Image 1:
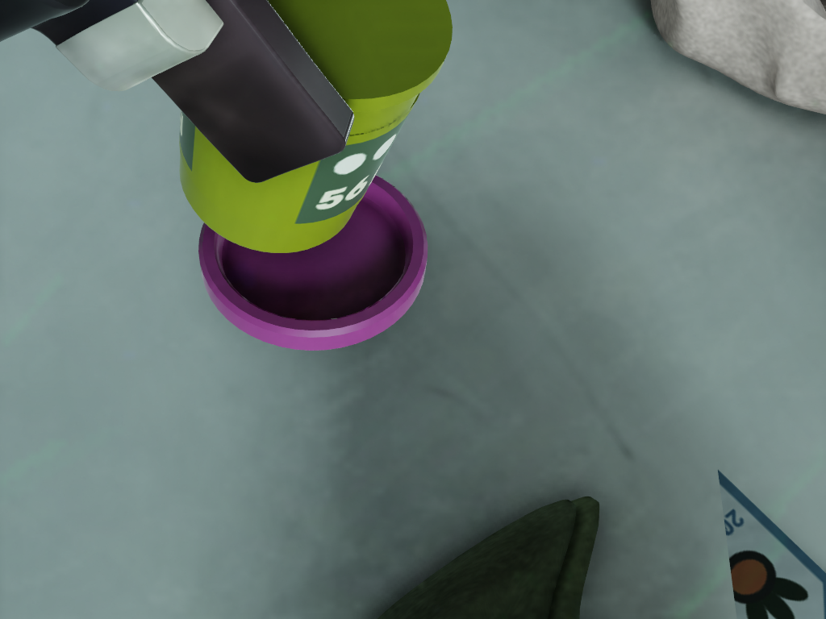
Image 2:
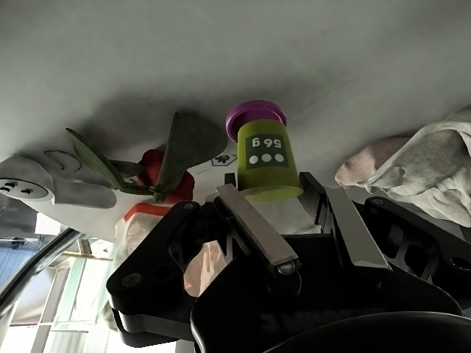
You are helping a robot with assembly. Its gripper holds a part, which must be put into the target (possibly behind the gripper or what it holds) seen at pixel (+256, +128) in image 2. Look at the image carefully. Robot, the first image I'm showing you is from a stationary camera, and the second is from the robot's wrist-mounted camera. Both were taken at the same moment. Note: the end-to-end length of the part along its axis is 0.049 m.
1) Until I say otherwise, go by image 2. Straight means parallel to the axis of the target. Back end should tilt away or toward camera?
toward

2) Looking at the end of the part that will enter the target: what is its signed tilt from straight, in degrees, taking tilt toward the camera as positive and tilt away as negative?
13°

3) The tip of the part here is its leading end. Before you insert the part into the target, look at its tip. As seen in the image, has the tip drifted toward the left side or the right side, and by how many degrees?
The right side, 2 degrees

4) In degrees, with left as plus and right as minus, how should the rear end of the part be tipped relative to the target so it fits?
-2°

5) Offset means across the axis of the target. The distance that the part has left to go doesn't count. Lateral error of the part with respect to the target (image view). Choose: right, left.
Right

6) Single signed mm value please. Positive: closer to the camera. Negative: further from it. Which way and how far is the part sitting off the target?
9.9
